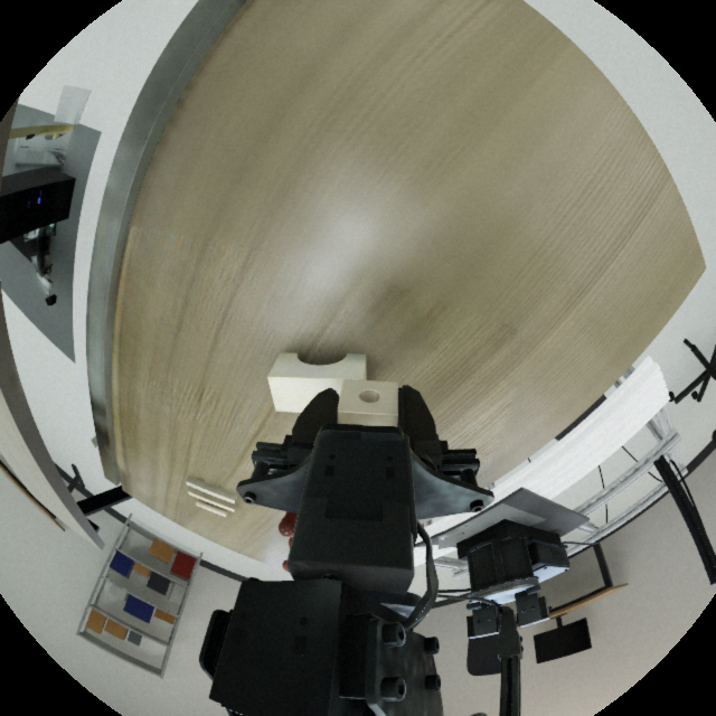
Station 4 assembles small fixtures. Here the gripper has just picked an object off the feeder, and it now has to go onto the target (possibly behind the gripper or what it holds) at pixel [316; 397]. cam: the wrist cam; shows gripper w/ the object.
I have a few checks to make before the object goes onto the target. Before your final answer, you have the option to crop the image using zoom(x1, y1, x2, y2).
zoom(200, 210, 540, 550)
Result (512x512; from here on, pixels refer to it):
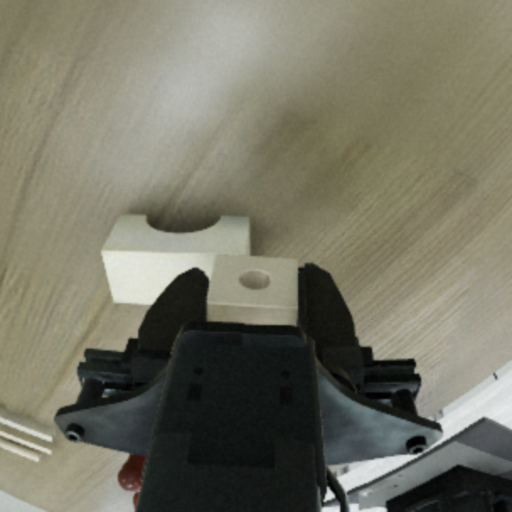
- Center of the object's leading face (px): (254, 285)
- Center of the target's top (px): (174, 281)
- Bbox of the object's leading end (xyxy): [214, 252, 298, 316]
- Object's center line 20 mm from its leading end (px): (252, 320)
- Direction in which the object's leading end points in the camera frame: [0.07, -0.48, 0.87]
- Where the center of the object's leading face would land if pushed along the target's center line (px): (255, 267)
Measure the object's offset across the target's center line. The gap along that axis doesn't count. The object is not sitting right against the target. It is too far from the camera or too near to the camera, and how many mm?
Too near to the camera, by 15 mm.
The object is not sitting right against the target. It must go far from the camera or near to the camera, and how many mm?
Far from the camera, by 15 mm.
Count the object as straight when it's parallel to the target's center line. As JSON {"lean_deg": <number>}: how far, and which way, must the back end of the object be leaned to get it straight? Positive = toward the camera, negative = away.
{"lean_deg": -3}
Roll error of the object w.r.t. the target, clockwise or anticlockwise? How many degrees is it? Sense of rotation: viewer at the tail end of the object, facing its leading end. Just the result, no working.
Clockwise, 3°
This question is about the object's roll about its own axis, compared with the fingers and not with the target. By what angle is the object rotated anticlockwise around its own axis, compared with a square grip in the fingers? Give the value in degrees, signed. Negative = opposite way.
-3
